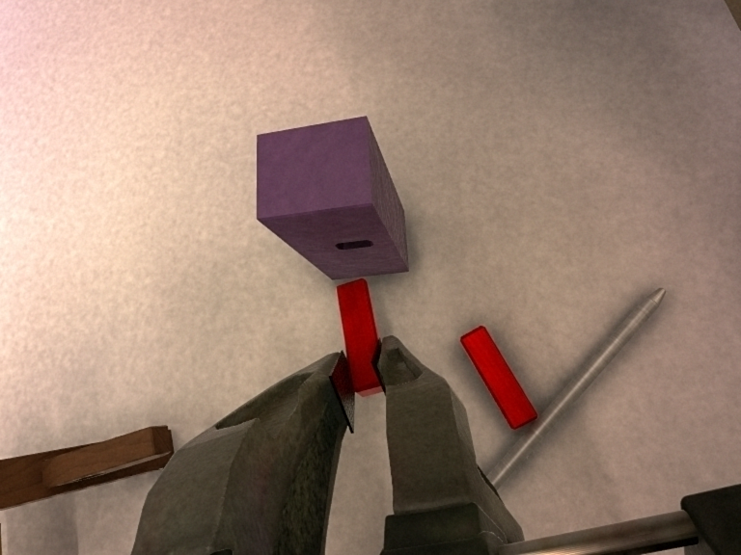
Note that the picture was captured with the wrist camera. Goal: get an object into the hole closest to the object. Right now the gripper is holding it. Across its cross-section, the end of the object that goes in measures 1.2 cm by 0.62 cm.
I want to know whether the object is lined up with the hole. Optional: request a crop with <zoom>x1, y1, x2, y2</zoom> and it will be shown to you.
<zoom>290, 230, 480, 420</zoom>
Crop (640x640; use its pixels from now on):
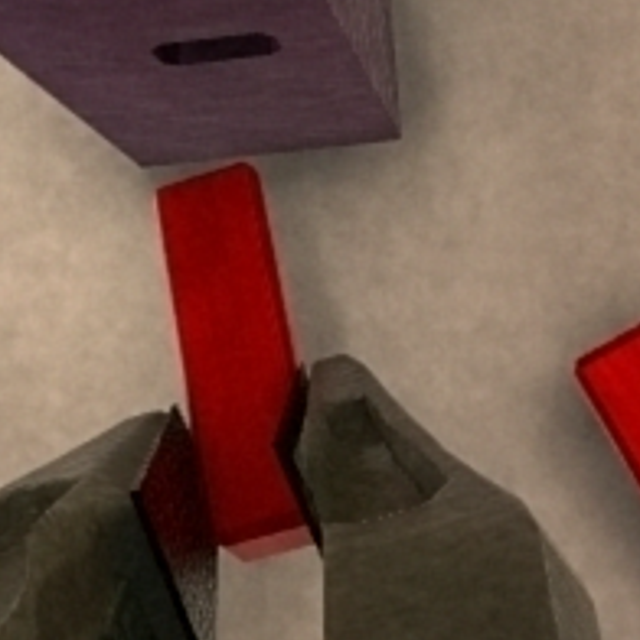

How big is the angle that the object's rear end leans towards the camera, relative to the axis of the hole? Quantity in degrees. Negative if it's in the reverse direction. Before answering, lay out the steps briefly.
If it were straight, the object would be seen about 76° from end-on
It's seen about 62° from end-on
Its rear end leans 76 - 62 = 14° nearer to the camera, so its leading end points further from the camera
So: 14

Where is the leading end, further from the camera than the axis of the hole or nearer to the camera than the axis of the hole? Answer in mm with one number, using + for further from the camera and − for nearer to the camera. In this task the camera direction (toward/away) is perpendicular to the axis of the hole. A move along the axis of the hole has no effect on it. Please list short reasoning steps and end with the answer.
Leading end at (204, 176), hole at (216, 49)
Gap along the axis ≈ 12.4 mm
Pushed straight in, it lands at (199, 70)
Its miss has a component of 19.8 px further from the camera
Scale that way ≈ 2.82 px/mm
Offset = 19.8 / 2.82 = 7.0 mm
So: 7.0

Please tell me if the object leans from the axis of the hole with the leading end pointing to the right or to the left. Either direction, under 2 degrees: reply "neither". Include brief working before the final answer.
Leading end at (204, 176)
30 mm back along its center line: (255, 430)
If it were straight, that would be at (217, 448)
The difference has a component of 38.8 px to the right
At about 9.6 px/mm, that's 38.8 / 9.6 = 4.0 mm
Its rear end leans asin(4.0 / 30) = 8° that way, so its leading end points to the left
So: left
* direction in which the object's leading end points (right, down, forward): [-0.19, -0.86, 0.46]
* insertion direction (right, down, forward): [-0.05, -0.97, 0.25]
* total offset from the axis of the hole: 7.3 mm
